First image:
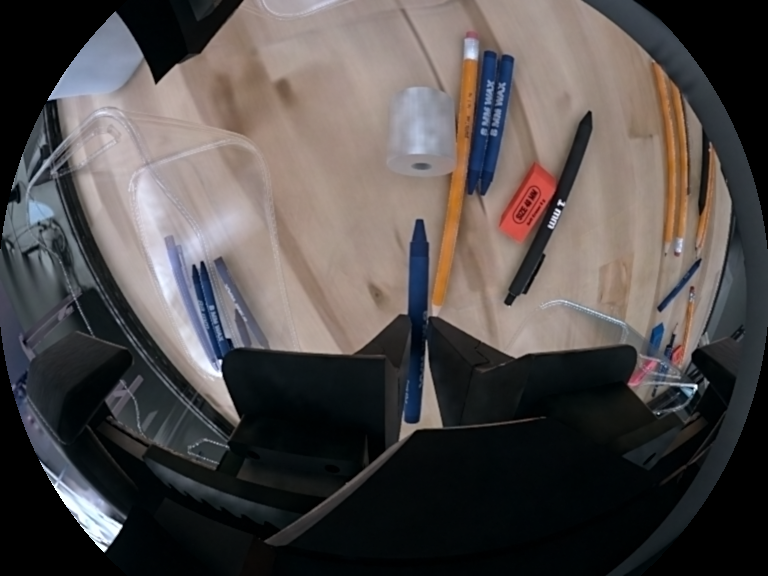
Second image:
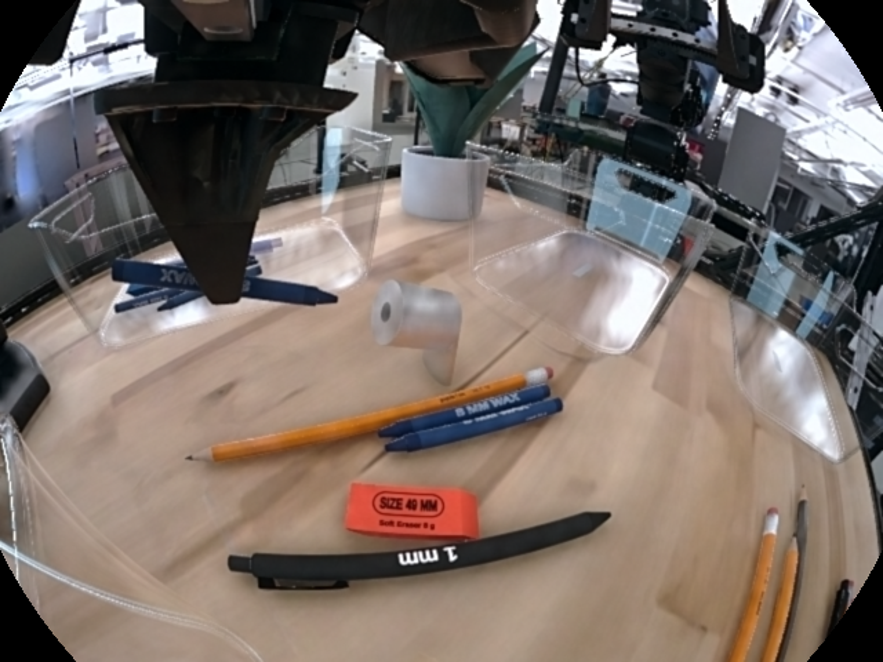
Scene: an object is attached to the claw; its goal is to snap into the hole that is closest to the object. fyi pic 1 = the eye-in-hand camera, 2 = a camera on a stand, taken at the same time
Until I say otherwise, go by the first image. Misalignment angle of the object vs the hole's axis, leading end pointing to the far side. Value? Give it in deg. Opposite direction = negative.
0
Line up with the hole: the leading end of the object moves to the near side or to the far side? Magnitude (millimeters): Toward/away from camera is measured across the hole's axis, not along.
2.0 mm to the far side
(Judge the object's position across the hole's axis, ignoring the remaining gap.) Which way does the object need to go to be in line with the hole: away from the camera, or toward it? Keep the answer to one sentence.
It needs to go away from the camera.
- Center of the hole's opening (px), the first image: (421, 166)
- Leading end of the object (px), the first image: (419, 218)
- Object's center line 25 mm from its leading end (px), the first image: (418, 282)
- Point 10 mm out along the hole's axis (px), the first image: (421, 189)
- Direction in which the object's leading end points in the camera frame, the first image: [0.01, -0.99, -0.12]
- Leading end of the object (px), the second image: (337, 299)
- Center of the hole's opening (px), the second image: (385, 312)
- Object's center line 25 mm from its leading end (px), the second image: (276, 291)
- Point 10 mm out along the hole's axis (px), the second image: (364, 309)
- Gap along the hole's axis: 22.7 mm
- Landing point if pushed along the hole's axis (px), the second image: (386, 307)
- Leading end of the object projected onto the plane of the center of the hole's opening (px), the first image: (420, 164)
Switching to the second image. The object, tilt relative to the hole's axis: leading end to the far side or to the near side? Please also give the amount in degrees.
1 degree to the far side
